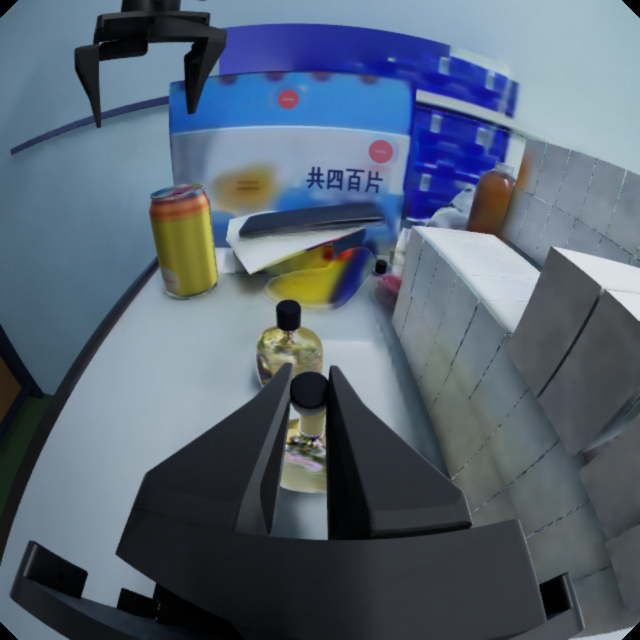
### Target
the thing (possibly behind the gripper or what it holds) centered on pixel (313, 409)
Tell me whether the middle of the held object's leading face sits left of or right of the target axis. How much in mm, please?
1.7 mm left
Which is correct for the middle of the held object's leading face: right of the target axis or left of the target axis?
Left
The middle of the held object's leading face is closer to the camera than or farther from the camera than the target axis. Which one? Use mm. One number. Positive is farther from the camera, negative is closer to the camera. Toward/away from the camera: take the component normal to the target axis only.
0.4
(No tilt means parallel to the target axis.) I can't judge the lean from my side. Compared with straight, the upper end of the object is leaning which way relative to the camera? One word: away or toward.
toward
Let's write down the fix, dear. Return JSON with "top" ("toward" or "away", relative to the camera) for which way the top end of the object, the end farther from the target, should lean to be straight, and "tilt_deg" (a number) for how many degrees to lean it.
{"top": "away", "tilt_deg": 24}
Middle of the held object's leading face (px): (309, 398)
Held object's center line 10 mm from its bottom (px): (310, 391)
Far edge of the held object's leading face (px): (310, 380)
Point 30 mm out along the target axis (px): (315, 358)
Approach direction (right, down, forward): [-0.05, 0.80, 0.60]
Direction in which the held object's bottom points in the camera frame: [-0.05, 0.49, 0.87]
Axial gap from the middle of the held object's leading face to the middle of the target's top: 6.7 mm
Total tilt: 24°
